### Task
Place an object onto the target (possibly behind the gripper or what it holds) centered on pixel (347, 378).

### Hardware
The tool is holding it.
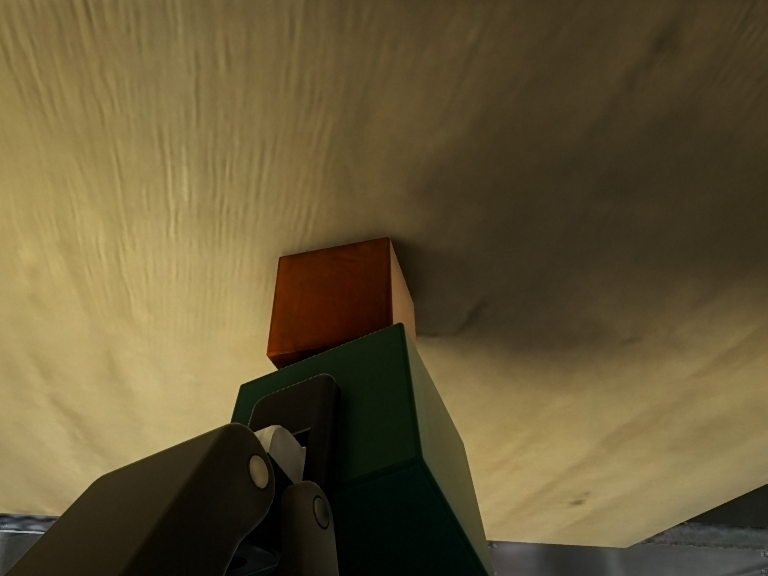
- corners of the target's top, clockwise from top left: [264, 355], [393, 336], [420, 398], [310, 413]
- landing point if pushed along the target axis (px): [357, 375]
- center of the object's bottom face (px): [356, 414]
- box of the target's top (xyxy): [264, 336, 420, 413]
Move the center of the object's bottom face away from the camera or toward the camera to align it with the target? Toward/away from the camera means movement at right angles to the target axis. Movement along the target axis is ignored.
away
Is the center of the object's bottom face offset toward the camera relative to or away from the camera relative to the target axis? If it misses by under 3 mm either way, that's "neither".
neither
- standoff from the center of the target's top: 13.4 mm
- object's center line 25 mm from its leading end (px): [356, 480]
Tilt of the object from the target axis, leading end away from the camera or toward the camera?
away
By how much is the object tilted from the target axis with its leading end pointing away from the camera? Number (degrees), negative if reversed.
23
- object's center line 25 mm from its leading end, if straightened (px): [355, 500]
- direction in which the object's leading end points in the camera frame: [-0.04, -0.48, 0.87]
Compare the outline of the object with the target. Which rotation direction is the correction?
Clockwise
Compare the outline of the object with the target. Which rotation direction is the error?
Counterclockwise
